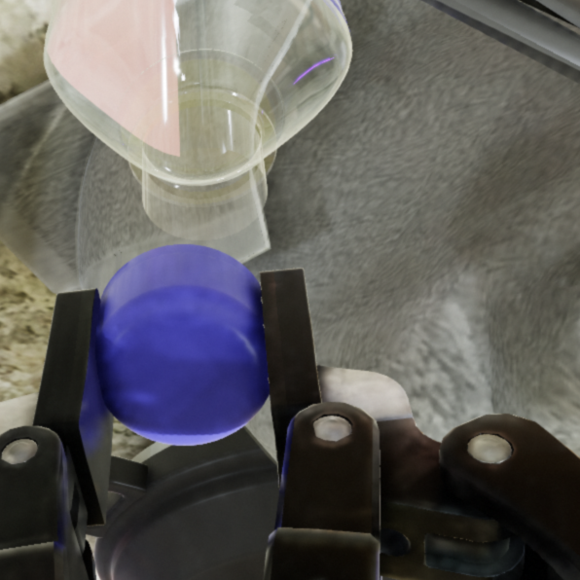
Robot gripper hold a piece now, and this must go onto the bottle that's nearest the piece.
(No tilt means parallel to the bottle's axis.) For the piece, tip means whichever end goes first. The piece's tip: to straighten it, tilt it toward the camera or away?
Toward, by 21°.

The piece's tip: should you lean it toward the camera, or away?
toward

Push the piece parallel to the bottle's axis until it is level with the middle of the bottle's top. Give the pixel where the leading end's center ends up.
[179, 196]

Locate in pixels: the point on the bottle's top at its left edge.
[141, 199]

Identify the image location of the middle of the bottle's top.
[204, 196]

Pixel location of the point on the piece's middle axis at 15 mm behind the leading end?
[183, 364]

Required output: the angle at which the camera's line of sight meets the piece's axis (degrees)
28

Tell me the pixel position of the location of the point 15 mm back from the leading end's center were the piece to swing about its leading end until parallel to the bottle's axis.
[184, 388]

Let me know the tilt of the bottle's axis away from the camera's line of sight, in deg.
42

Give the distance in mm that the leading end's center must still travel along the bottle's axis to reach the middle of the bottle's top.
34 mm

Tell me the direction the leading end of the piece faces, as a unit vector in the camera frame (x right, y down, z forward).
[0.08, -0.47, 0.88]

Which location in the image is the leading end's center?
[182, 321]

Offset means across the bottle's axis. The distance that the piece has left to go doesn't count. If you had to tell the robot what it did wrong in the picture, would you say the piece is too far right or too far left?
I'd say it's too far left.

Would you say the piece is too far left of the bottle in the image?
Yes
